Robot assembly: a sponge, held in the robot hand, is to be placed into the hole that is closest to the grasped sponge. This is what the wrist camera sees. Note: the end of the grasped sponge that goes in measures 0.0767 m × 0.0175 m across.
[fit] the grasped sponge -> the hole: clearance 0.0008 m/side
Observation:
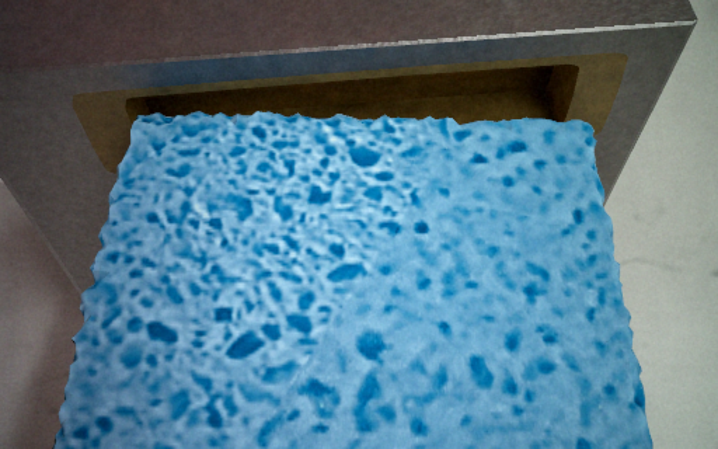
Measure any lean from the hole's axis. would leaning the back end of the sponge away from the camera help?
yes

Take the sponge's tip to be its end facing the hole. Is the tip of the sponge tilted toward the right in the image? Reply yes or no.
yes

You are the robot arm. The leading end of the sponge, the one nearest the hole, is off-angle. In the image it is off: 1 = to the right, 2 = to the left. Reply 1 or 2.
1

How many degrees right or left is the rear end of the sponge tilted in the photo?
7° left.
